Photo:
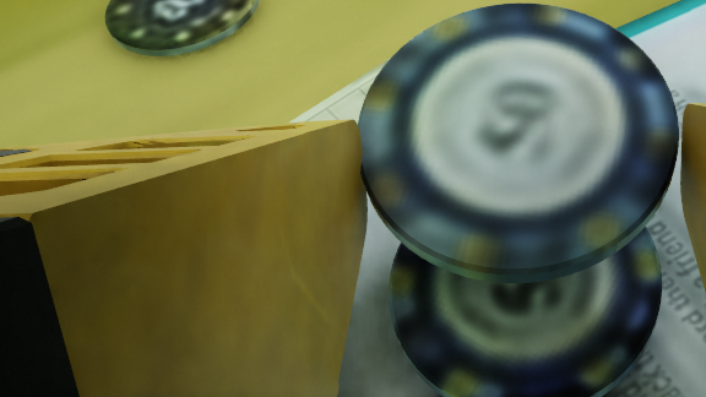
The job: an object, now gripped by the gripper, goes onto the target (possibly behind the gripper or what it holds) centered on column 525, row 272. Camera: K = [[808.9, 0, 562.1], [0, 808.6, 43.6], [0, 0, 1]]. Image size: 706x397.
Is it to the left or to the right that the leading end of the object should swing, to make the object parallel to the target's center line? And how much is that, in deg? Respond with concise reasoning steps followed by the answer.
Leading end at [519, 134]
10 mm back along its center line: [516, 88]
If it were straight, that would be at [515, 80]
The difference has a component of 0.7 px to the right
At about 8.45 px/mm, that's 0.7 / 8.45 = 0.1 mm
Its rear end leans asin(0.1 / 10) = 1° that way, so its leading end points to the left
=> 1 degree right
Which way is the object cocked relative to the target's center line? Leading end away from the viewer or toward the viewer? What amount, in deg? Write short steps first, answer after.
If it were straight, the object would be seen about 40° from end-on
It's seen about 33° from end-on
Its rear end leans 40 - 33 = 7° toward the viewer, so its leading end points away from the viewer
=> 7 degrees away
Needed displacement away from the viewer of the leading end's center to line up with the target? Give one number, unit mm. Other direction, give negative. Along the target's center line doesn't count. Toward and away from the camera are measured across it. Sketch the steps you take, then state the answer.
Leading end at [519, 134], target at [525, 272]
Gap along the axis ≈ 26.5 mm
Pushed straight on, it lands at [527, 247]
Its miss has a component of 24.5 px away from the viewer
Scale that way ≈ 5.95 px/mm
Offset = 24.5 / 5.95 = 4.1 mm
=> -4.1
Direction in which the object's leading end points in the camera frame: [-0.01, 0.63, 0.78]
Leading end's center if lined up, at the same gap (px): [516, 160]
